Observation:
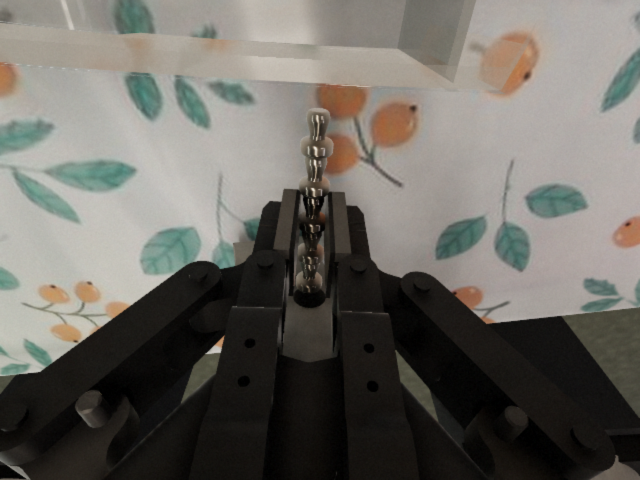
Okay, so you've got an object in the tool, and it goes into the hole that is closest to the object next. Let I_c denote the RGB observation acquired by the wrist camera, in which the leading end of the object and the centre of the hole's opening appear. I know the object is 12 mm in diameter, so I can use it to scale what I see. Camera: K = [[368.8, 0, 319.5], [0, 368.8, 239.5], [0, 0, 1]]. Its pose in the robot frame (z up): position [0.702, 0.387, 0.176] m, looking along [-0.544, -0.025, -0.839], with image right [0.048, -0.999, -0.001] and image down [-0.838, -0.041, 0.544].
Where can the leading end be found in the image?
x=308, y=286

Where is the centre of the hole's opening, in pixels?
x=309, y=296

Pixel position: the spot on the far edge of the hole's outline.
x=309, y=286

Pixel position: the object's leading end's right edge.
x=321, y=286

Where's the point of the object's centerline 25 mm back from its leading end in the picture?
x=311, y=240

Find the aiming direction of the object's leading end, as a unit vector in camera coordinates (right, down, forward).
[-0.06, 0.83, 0.55]

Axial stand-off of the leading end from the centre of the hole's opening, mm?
1 mm

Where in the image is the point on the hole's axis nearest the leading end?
x=309, y=294

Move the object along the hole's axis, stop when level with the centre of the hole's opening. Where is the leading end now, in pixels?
x=308, y=288

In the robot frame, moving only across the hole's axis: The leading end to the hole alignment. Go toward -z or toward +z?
+z

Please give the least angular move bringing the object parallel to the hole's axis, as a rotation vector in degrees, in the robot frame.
[0, 0, 1]

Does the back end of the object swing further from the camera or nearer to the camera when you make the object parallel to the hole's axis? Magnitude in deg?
0°

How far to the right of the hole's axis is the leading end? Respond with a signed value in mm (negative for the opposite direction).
-1

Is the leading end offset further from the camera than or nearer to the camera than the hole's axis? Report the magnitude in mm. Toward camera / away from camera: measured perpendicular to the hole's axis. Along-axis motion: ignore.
5 mm further

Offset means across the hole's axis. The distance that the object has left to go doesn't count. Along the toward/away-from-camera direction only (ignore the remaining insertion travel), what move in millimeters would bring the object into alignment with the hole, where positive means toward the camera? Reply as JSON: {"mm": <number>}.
{"mm": 5}
